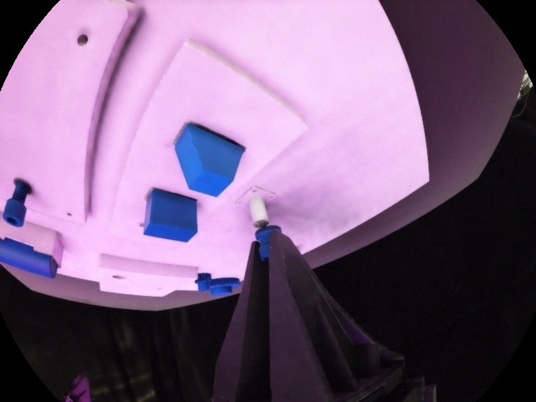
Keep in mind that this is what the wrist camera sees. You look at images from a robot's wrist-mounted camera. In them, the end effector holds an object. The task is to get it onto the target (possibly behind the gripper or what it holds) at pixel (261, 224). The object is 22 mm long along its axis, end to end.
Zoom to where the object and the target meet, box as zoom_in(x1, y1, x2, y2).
zoom_in(200, 180, 300, 280)
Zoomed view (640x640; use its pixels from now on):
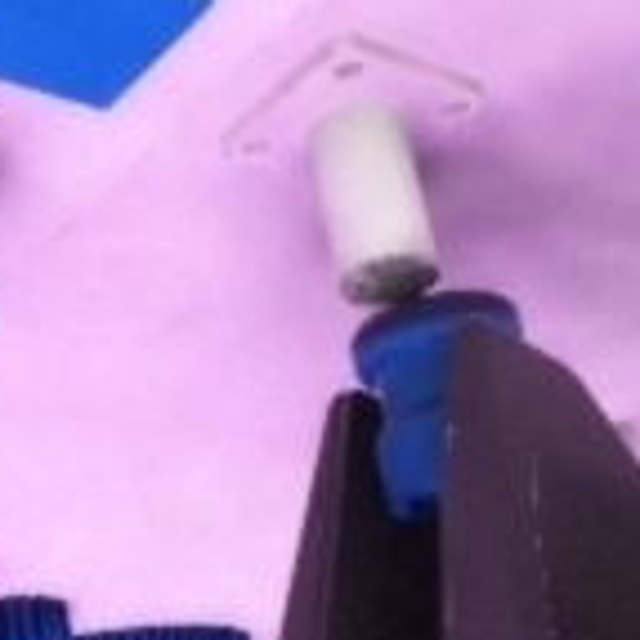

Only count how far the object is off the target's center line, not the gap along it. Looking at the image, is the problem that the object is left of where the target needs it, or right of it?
It's right of it.

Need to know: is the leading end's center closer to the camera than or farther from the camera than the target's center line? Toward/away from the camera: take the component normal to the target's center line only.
farther

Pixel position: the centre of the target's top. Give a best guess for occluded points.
[390, 284]

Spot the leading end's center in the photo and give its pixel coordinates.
[433, 326]

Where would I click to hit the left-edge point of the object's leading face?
[348, 345]

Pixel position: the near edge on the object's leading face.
[426, 292]

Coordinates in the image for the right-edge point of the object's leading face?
[517, 306]

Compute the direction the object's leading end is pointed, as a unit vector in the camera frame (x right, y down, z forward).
[-0.21, -0.84, 0.50]

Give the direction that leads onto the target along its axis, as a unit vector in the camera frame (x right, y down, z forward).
[-0.21, -0.83, 0.52]

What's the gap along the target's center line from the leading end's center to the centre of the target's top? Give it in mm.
3.1 mm

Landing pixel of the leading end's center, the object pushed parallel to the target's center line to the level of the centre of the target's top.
[425, 292]

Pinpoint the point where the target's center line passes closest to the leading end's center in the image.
[398, 319]
